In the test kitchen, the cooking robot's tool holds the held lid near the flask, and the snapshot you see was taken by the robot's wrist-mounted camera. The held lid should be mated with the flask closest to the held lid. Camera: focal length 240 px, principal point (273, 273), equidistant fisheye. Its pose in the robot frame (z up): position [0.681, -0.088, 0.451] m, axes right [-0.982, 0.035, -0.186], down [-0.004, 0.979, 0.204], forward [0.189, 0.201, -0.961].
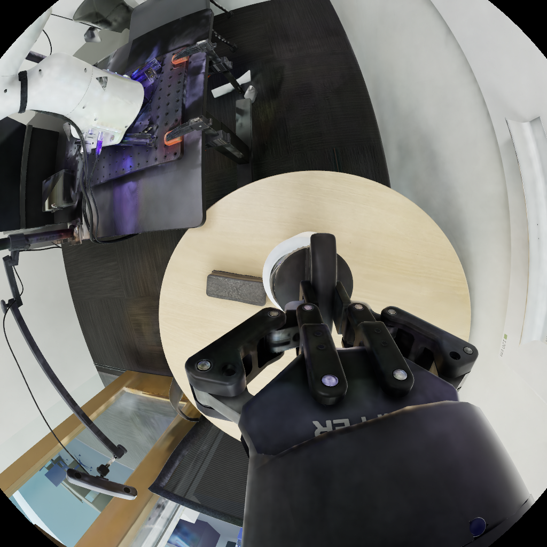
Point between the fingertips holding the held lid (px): (319, 292)
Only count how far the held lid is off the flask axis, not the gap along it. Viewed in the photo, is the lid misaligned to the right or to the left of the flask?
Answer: Right
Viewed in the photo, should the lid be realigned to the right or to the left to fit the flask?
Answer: Left
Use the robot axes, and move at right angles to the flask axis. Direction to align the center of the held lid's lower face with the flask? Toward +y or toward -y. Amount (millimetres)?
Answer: +y, 5.9 mm
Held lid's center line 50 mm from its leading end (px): (320, 297)
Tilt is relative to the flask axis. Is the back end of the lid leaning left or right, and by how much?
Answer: Right, 8.7°
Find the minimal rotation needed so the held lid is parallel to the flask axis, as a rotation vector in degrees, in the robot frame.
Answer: [-1, 9, 0]
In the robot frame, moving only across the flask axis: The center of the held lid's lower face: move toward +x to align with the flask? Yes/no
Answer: Yes
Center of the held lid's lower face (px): (311, 281)
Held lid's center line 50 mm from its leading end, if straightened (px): (309, 298)
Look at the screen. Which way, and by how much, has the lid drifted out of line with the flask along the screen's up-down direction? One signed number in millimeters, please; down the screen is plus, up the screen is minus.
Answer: -6.4 mm
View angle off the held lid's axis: 14.8°
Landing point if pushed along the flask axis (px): (312, 280)
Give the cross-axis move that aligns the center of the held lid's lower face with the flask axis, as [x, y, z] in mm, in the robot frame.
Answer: [11.9, 5.9, 0.0]
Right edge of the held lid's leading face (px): (347, 282)
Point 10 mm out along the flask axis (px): (298, 289)
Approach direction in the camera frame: [0.19, -0.20, 0.96]
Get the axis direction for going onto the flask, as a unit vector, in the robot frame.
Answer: [0.00, 0.00, -1.00]
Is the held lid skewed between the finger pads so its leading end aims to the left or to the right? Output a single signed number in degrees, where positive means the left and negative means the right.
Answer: -0.5
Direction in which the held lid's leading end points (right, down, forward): [0.03, -0.19, 0.98]
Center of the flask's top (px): (299, 286)
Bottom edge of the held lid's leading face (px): (310, 316)
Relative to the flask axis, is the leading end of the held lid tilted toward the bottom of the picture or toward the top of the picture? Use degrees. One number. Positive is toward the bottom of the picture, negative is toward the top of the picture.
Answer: +1.0
